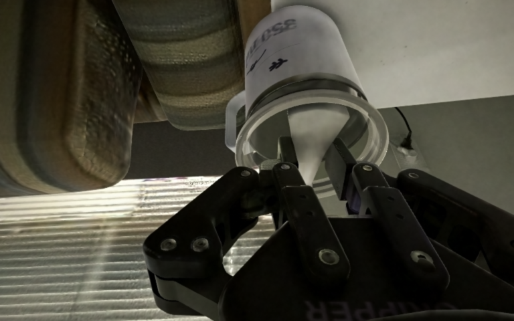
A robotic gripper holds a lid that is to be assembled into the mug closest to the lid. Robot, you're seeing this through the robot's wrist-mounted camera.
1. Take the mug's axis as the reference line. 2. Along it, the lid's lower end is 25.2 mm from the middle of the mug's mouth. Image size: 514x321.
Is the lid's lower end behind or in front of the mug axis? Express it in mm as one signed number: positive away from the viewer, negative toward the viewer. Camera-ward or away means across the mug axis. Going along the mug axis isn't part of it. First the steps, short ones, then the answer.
Leading end at (307, 145), mug at (306, 129)
Gap along the axis ≈ 25.2 mm
Pushed straight in, it lands at (302, 116)
Its miss has a component of 13.5 px toward the viewer
Scale that way ≈ 0.98 px/mm
Offset = 13.5 / 0.98 = 13.8 mm
Answer: -13.8

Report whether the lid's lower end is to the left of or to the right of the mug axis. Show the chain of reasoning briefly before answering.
Leading end at (307, 145), mug at (306, 129)
Gap along the axis ≈ 25.2 mm
Pushed straight in, it lands at (302, 116)
Its miss has a component of 2.3 px to the left
Scale that way ≈ 1.45 px/mm
Offset = 2.3 / 1.45 = 1.6 mm
Answer: Left

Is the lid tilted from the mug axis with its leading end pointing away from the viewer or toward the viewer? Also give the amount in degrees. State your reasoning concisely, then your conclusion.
If it were straight, the lid would be seen about 51° from end-on
It's seen about 46° from end-on
Its rear end leans 51 - 46 = 5° toward the viewer, so its leading end points away from the viewer
Answer: Away, 5 degrees
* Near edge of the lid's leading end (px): (296, 89)
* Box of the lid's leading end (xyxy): [241, 87, 377, 185]
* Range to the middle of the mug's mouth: 20.2 cm
